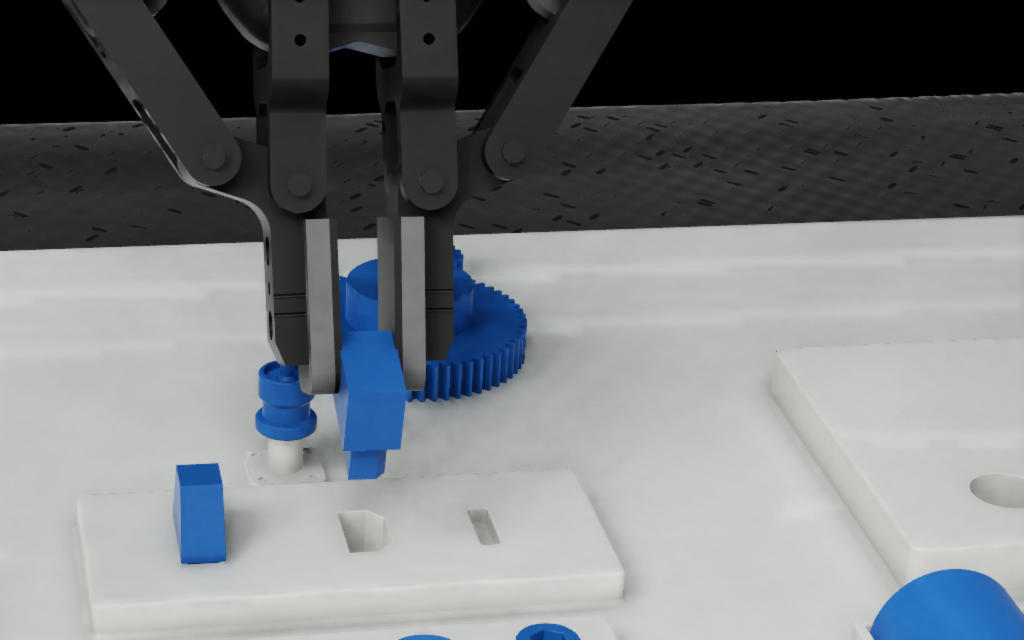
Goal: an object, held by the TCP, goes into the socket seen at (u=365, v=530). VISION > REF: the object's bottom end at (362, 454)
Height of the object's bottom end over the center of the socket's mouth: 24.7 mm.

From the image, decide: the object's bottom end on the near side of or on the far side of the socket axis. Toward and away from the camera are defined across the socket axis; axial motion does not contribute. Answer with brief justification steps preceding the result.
Bottom at (362, 454), socket at (365, 530)
Gap along the axis ≈ 24.7 mm
Pushed straight in, it lands at (358, 553)
Its miss has a component of 22.3 px to the near side
Scale that way ≈ 2.22 px/mm
Offset = 22.3 / 2.22 = 10.0 mm
Final answer: Near side
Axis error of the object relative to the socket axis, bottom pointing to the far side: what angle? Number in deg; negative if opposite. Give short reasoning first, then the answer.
If it were straight, the object would be seen about 62° from end-on
It's seen about 50° from end-on
Its rear end leans 62 - 50 = 12° to the near side, so its bottom points to the far side
Final answer: 12
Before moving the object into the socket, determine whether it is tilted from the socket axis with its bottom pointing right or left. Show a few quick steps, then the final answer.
Bottom at (362, 454)
20 mm back along its center line: (369, 383)
If it were straight, that would be at (364, 371)
The difference has a component of 4.7 px right
At about 4.69 px/mm, that's 4.7 / 4.69 = 1.0 mm
Its rear end leans asin(1.0 / 20) = 3° that way, so its bottom points left
Final answer: Left
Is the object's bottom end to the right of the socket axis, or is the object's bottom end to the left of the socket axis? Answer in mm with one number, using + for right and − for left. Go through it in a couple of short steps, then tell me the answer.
Bottom at (362, 454), socket at (365, 530)
Gap along the axis ≈ 24.7 mm
Pushed straight in, it lands at (358, 553)
Its miss has a component of 5.5 px left
Scale that way ≈ 4.49 px/mm
Offset = 5.5 / 4.49 = 1.2 mm
Final answer: -1.2
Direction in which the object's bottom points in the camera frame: [-0.11, 0.79, 0.60]
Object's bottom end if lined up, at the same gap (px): (368, 433)
